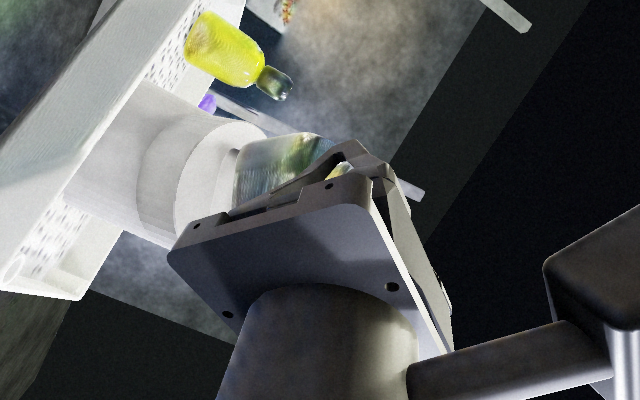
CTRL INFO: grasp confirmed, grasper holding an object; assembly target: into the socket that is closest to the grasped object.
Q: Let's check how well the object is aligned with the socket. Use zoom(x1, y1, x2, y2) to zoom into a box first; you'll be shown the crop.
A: zoom(120, 80, 320, 280)
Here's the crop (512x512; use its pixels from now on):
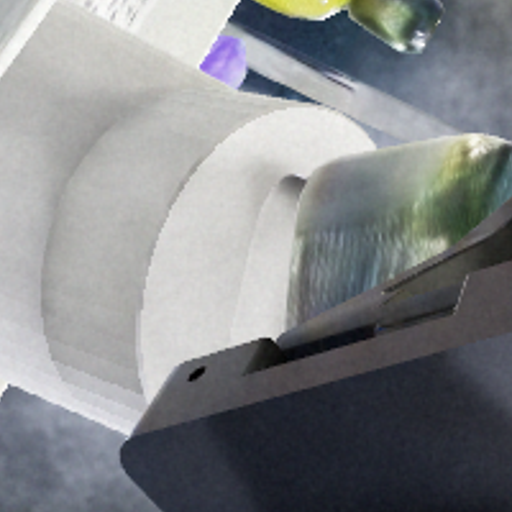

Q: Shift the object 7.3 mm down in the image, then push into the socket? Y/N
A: No. Swing the object's rear end 8° down in the image and 21° away from the camera, pivoting on its leading end. Then make that move, and guide it straight in.

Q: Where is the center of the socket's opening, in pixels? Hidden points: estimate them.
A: (292, 293)

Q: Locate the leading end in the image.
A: (345, 280)

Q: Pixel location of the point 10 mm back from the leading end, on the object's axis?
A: (367, 280)

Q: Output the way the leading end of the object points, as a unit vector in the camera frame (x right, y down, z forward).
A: [-0.68, -0.02, 0.73]

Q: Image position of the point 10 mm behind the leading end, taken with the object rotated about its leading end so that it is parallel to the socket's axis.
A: (375, 288)

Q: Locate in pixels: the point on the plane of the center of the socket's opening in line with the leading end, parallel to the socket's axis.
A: (299, 267)
